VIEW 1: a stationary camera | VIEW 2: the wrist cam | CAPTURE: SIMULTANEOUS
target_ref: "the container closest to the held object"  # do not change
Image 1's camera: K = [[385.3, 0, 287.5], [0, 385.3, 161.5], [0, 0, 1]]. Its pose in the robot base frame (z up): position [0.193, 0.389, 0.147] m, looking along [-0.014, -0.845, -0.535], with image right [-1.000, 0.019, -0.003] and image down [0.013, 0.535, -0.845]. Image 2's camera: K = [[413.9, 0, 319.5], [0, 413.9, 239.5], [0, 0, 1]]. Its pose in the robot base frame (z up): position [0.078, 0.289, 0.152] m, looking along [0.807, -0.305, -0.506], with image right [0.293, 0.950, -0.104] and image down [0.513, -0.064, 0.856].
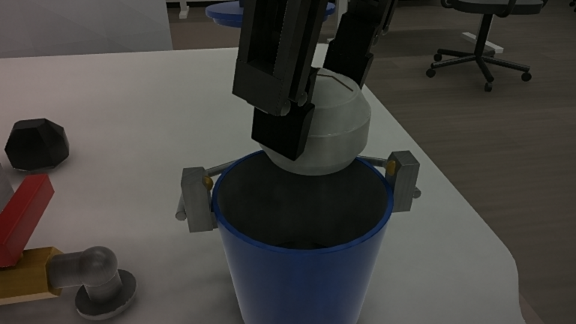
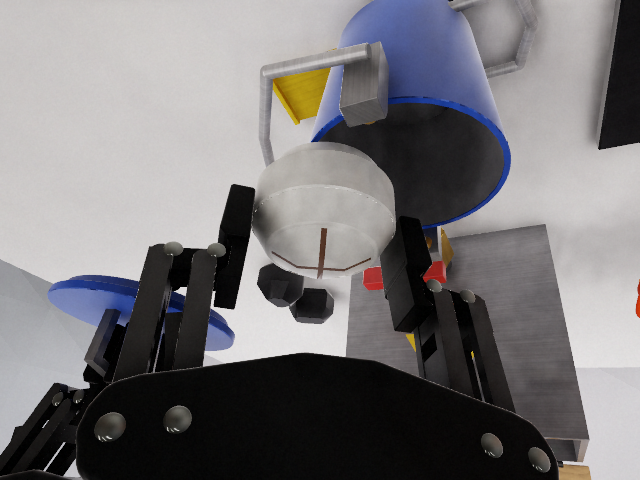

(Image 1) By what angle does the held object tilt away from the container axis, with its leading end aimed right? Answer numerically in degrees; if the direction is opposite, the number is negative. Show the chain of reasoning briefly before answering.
Leading end at [311, 150]
20 mm back along its center line: [312, 108]
If it were straight, that would be at [312, 106]
The difference has a component of 0.1 px right
At about 2.55 px/mm, that's 0.1 / 2.55 = 0.0 mm
Its tail end leans asin(0.0 / 20) = 0° that way
=> 0
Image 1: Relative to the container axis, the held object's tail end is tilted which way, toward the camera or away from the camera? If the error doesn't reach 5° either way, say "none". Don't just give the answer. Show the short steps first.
If it were straight, the held object would be seen about 59° from end-on
It's seen about 56° from end-on
Its tail end leans 59 - 56 = 3° toward the camera, so its leading end points away from the camera
=> none
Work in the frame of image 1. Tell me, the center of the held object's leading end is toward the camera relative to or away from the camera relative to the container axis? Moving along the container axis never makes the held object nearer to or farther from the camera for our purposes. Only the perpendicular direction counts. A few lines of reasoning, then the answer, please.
Image 1: leading end at [311, 150], container at [302, 188]
Image 2: leading end at [325, 179], container at [402, 177]
Let g be the gap along the axis, d the offset away from image 1's camera, and s the offset to the right in image 1
s ≈ 3.2 mm
In image 1 it looks 16.1 mm out along the axis: 0.81 g + 0.59 d - 0.01 s = 16.1
In image 2 it looks -25.5 mm across the axis (right is positive): -1.0 d - 0.06 s = -25.5
Solving: g = 1.5 mm, d = 25.3 mm
=> Away
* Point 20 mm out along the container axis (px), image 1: [303, 141]
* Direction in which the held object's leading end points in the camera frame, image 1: [0.00, 0.81, 0.58]
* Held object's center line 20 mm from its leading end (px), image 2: [322, 228]
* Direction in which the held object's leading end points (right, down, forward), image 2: [0.05, -0.85, 0.52]
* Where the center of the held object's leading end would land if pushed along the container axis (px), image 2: [325, 175]
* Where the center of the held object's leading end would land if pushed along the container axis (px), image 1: [311, 153]
